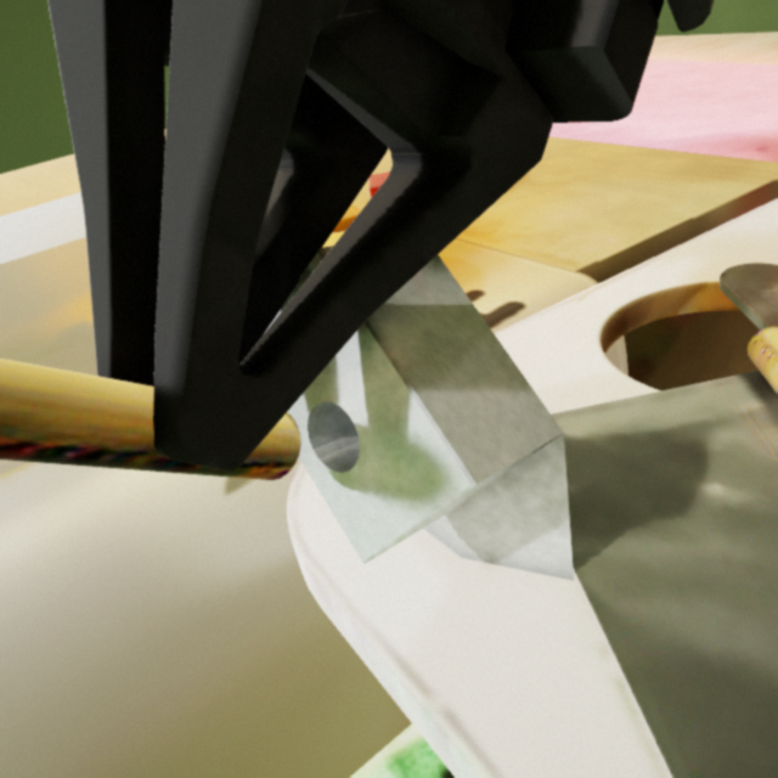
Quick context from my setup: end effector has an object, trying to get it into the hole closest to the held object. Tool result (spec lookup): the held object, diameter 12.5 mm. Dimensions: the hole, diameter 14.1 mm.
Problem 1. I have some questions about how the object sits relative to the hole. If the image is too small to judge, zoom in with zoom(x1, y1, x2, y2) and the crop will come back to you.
zoom(50, 290, 460, 700)
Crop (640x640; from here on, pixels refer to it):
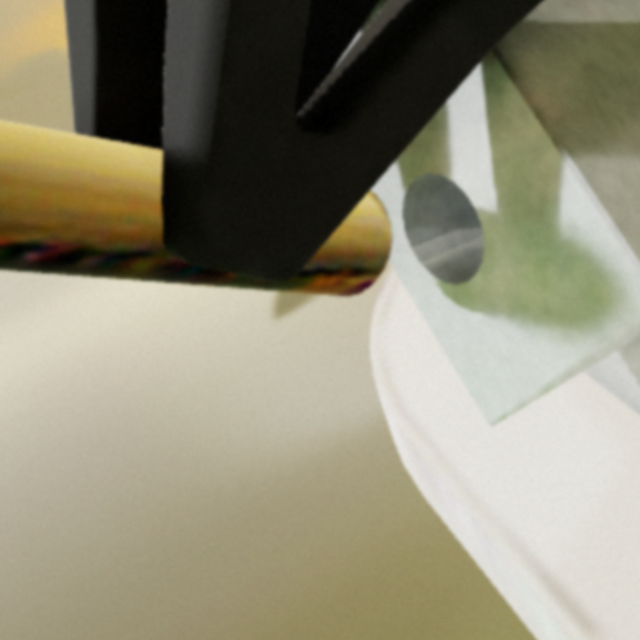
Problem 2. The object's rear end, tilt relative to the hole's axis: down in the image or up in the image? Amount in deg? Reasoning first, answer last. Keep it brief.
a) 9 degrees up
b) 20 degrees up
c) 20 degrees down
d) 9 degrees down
Leading end at [356, 241]
30 mm back along its center line: [127, 212]
If it were straight, that would be at [116, 336]
The difference has a component of 109.7 px up in the image
At about 10.58 px/mm, that's 109.7 / 10.58 = 10.4 mm
Its rear end leans asin(10.4 / 30) = 20° that way, so its leading end points down in the image
Final answer: b
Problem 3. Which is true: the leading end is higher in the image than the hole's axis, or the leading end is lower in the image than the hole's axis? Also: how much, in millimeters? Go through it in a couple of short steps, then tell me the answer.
Leading end at [356, 241], hole at [442, 229]
Gap along the axis ≈ 13.4 mm
Pushed straight in, it lands at [440, 208]
Its miss has a component of 19.9 px up in the image
Scale that way ≈ 8.17 px/mm
Offset = 19.9 / 8.17 = 2.4 mm
Final answer: Higher, 2.4 mm
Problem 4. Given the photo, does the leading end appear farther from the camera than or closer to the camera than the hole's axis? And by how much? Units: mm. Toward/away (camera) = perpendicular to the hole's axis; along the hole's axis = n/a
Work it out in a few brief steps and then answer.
Leading end at [356, 241], hole at [442, 229]
Gap along the axis ≈ 13.4 mm
Pushed straight in, it lands at [440, 208]
Its miss has a component of 6.4 px closer to the camera
Scale that way ≈ 5.27 px/mm
Offset = 6.4 / 5.27 = 1.2 mm
Final answer: Closer, 1.2 mm
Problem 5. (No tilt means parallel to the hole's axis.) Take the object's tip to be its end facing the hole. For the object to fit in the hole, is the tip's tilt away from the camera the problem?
Yes
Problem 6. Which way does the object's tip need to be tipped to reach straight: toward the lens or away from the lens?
Toward the lens, by 13°.
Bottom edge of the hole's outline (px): [464, 283]
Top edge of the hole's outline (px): [420, 175]
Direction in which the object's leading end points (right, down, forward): [0.59, 0.15, 0.79]
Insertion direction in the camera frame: [0.66, -0.25, 0.71]
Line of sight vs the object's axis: 45 degrees
